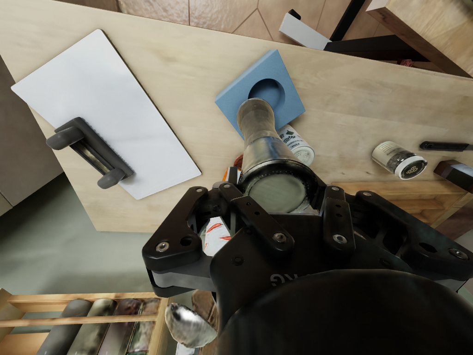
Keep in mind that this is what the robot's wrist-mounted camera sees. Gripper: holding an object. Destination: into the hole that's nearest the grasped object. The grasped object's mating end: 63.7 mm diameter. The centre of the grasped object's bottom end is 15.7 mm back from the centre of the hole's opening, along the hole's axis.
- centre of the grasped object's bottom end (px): (254, 117)
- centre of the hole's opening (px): (266, 100)
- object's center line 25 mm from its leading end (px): (256, 123)
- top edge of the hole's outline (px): (268, 78)
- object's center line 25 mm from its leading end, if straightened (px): (257, 122)
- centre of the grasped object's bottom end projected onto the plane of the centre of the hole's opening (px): (253, 115)
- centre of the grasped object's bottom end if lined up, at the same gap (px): (268, 102)

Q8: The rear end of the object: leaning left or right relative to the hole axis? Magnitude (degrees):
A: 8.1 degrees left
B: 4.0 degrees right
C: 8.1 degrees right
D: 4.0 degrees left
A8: D

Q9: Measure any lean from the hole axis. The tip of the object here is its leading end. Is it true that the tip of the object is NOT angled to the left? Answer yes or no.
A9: yes

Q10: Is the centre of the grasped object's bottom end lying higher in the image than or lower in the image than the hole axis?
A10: lower

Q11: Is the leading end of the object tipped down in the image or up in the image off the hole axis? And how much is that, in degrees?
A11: 1.3 degrees up

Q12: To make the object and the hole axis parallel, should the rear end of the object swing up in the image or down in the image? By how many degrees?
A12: 1.3 degrees up
